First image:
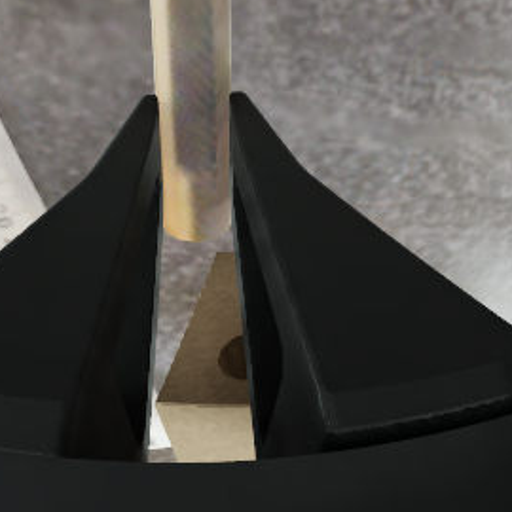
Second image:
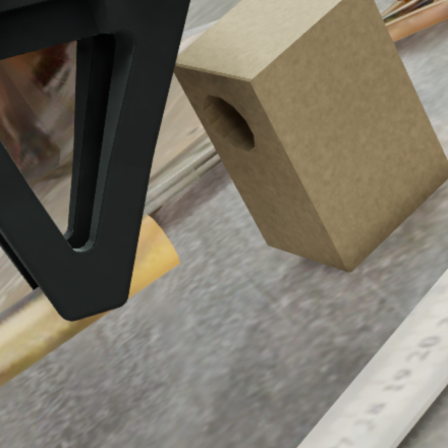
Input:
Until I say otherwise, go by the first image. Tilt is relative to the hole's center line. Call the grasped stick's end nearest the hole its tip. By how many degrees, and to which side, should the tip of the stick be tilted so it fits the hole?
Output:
10° to the right

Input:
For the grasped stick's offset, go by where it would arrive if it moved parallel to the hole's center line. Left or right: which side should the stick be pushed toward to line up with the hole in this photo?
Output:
right

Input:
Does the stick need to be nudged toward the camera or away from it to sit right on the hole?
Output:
Toward it

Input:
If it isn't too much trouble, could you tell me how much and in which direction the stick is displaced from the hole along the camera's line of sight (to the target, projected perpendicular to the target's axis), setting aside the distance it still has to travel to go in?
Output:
9 mm away from the camera

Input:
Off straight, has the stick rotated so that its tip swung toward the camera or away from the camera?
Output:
Away from the camera
